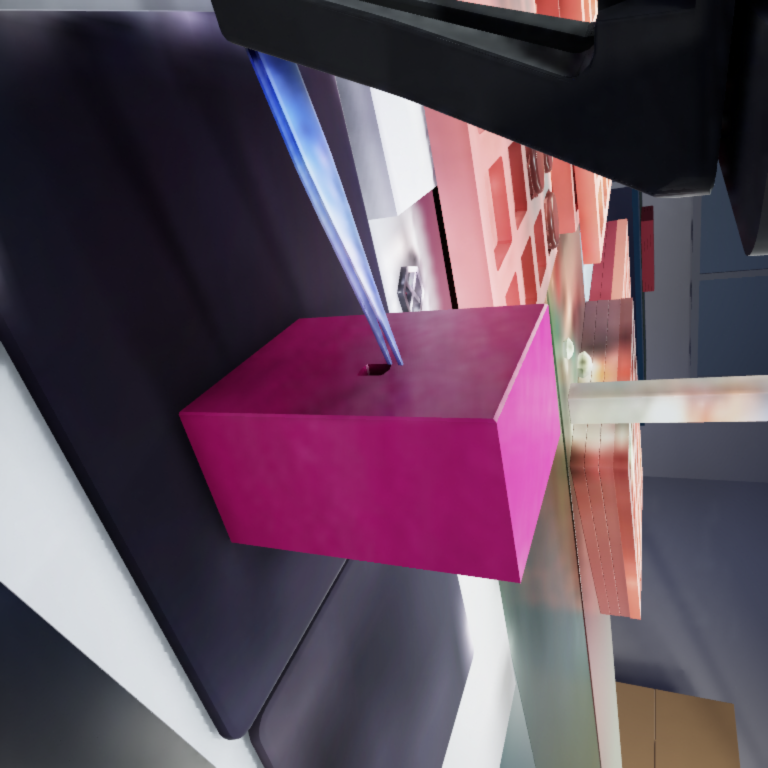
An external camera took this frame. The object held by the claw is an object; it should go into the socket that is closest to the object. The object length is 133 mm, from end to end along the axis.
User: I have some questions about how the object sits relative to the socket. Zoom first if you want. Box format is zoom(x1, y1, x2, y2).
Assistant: zoom(330, 260, 500, 430)
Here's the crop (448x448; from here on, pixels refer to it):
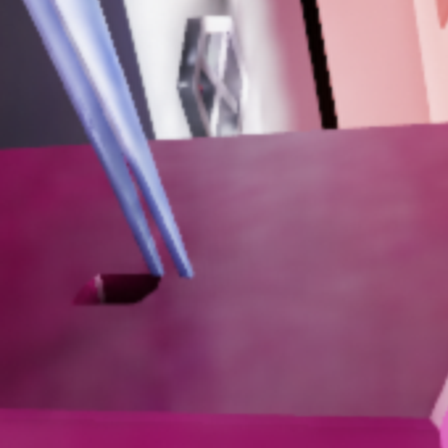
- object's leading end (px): (172,274)
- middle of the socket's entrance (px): (118,289)
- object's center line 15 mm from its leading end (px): (114,127)
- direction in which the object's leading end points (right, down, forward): [0.33, 0.80, 0.50]
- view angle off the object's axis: 61°
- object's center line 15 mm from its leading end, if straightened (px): (137,114)
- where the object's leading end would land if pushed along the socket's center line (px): (175,287)
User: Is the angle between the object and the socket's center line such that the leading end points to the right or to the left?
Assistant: right
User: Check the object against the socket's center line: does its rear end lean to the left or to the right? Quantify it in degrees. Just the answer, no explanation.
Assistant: 8° left
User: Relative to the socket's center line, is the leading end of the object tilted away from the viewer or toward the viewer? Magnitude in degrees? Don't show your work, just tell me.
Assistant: 5° away
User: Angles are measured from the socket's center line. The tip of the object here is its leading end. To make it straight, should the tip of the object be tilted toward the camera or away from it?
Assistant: The tip should be tilted 5° toward the camera.
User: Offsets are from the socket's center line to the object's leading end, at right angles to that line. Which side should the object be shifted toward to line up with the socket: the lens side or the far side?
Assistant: the far side
